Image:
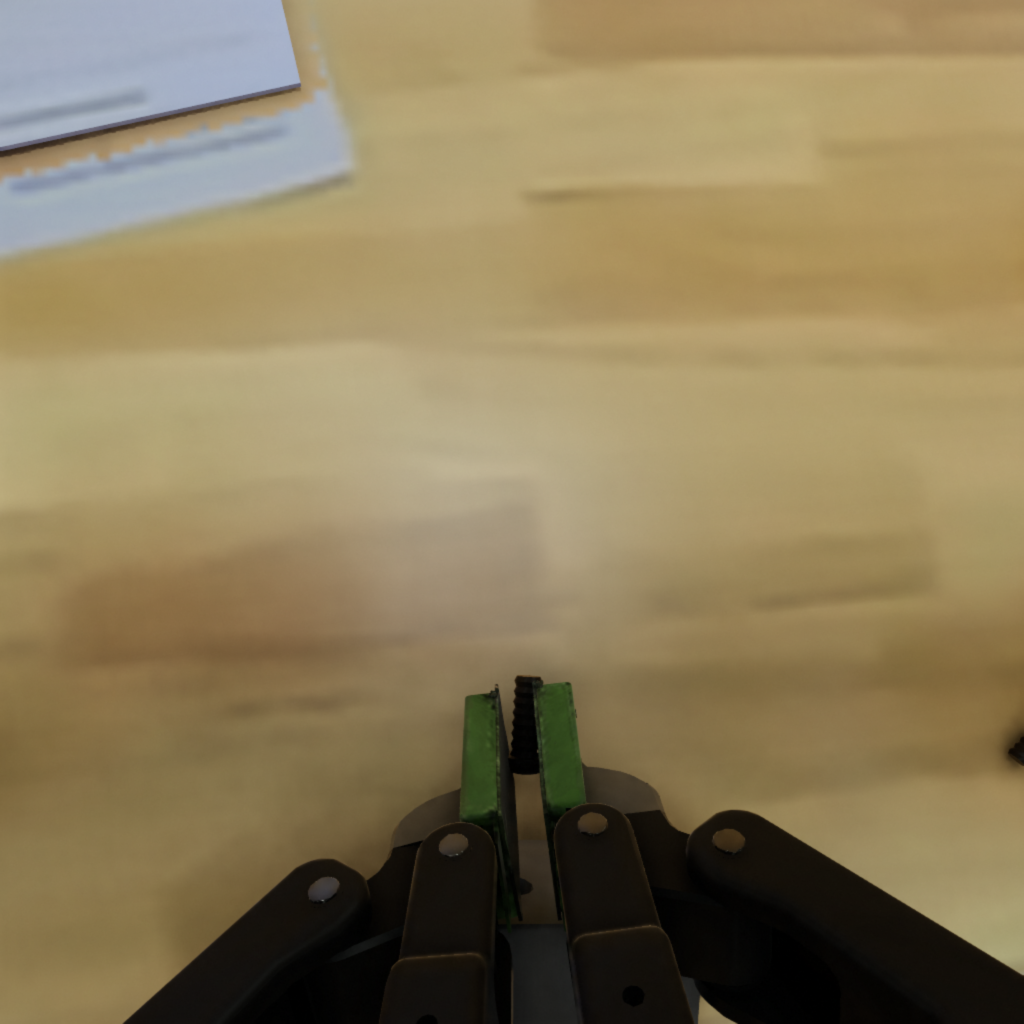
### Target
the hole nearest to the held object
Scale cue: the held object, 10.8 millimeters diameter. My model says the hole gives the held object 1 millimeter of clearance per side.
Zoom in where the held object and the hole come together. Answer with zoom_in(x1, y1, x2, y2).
zoom_in(370, 600, 720, 950)
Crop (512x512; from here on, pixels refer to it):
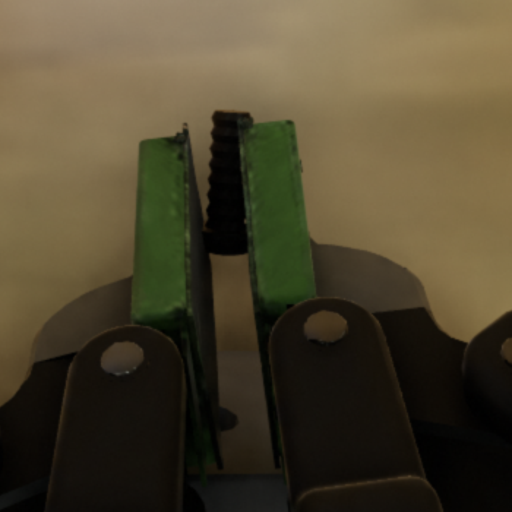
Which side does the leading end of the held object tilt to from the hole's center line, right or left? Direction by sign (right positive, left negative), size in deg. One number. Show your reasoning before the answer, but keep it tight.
Leading end at [224, 252]
10 mm back along its center line: [228, 179]
If it were straight, that would be at [232, 179]
The difference has a component of 3.9 px left
At about 7.08 px/mm, that's 3.9 / 7.08 = 0.6 mm
Its tail end leans asin(0.6 / 10) = 3° that way, so its leading end points right
=> 3
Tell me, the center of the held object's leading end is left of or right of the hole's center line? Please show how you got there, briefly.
Leading end at [224, 252], hole at [193, 415]
Gap along the axis ≈ 21.8 mm
Pushed straight in, it lands at [207, 416]
Its miss has a component of 14.1 px right
Scale that way ≈ 7.29 px/mm
Offset = 14.1 / 7.29 = 1.9 mm
=> Right
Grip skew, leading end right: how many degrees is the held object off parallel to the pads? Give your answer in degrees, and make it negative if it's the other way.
-10
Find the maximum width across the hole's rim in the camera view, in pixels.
91 px
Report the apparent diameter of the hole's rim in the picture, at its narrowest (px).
31 px
